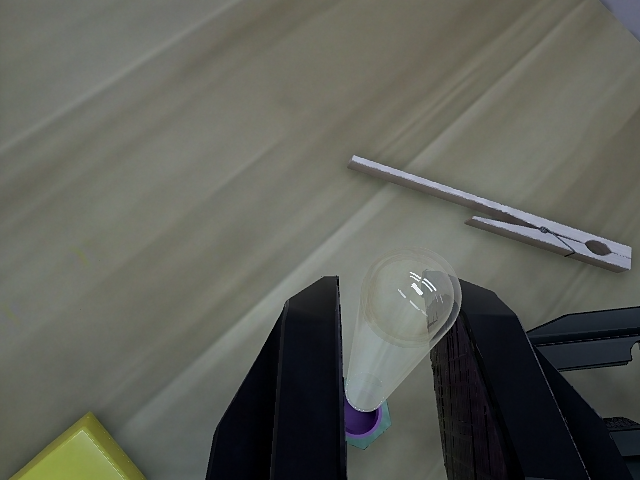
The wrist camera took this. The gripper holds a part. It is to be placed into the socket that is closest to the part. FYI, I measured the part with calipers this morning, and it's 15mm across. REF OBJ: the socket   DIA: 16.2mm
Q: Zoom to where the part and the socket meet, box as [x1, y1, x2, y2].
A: [280, 310, 450, 480]
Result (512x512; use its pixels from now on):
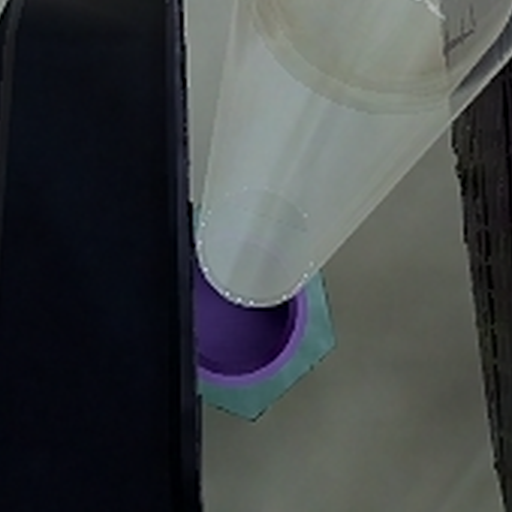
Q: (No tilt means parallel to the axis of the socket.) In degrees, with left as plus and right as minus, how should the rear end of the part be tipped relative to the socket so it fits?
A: +2°
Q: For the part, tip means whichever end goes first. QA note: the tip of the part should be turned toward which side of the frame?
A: Right
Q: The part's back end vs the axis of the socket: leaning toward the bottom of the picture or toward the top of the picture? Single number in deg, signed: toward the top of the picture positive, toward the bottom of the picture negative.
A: 3
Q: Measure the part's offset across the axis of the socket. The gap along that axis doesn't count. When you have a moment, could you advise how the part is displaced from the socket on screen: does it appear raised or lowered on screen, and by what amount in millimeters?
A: Raised, 7.4 mm
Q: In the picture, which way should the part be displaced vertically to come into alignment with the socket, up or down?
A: Down
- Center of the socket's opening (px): [231, 306]
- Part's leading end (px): [257, 244]
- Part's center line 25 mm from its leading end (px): [267, 223]
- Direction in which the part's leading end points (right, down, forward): [0.03, 0.34, 0.94]
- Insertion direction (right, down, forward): [0.07, 0.28, 0.96]
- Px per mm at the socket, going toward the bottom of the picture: 8.4
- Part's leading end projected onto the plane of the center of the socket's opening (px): [256, 244]
